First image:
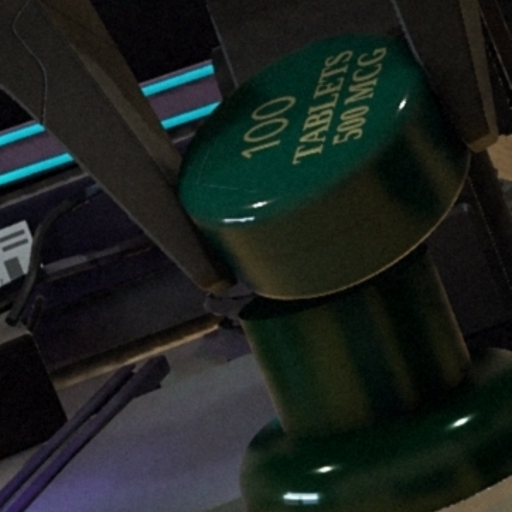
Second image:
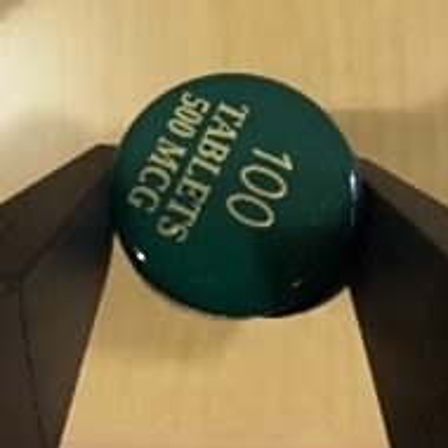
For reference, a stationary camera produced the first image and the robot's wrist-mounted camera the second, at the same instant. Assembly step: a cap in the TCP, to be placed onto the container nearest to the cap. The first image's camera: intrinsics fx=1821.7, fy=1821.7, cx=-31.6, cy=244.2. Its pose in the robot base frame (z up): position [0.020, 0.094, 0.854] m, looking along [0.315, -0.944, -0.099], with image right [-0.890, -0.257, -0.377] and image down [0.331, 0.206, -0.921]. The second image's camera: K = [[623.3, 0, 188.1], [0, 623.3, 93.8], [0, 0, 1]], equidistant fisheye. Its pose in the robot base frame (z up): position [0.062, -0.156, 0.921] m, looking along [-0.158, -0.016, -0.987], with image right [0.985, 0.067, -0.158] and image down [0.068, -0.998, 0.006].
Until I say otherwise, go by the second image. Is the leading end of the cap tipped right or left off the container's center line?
Left

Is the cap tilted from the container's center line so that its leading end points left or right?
Left

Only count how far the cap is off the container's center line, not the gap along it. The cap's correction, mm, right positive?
7.1 mm

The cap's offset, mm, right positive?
-7.1 mm

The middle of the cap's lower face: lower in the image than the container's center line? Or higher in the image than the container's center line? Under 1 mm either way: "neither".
Higher

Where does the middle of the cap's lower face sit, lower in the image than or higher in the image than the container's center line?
Higher

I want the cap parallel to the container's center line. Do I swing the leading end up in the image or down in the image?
Up
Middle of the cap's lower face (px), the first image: (348,204)
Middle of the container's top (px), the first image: (331,280)
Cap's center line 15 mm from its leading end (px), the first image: (299,132)
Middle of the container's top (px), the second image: (269,246)
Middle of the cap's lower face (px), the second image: (228,212)
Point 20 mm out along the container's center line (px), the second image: (265,275)
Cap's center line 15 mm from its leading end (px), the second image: (236,190)
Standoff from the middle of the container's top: 0.0117 m
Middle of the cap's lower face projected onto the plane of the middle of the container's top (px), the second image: (234,200)
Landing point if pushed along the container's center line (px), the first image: (376,277)

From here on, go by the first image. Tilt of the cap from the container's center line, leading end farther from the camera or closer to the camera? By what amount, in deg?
Farther, 24.1°

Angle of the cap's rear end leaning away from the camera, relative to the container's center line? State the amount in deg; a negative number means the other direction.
-24.1
